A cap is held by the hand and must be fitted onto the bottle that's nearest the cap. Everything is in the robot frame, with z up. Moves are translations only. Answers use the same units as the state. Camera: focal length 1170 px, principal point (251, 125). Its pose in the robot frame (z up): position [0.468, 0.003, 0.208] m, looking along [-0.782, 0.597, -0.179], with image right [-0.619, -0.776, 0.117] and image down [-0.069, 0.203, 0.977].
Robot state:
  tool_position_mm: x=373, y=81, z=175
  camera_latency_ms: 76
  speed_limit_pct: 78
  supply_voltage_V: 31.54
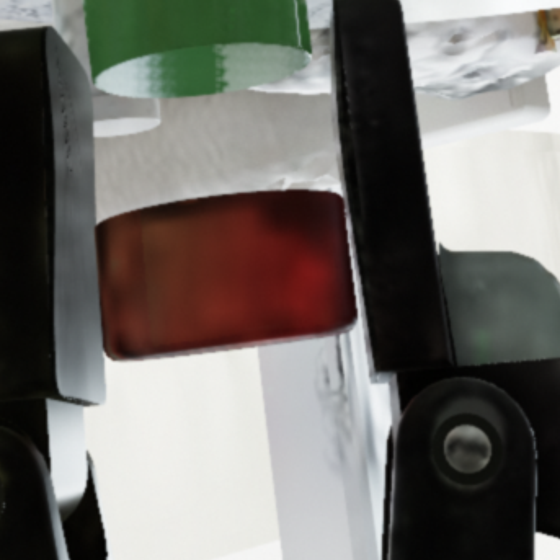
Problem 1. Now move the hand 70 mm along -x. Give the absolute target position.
x=303, y=81, z=175
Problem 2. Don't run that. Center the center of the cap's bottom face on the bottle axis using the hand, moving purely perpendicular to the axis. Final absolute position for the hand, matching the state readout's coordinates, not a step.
x=376, y=78, z=175
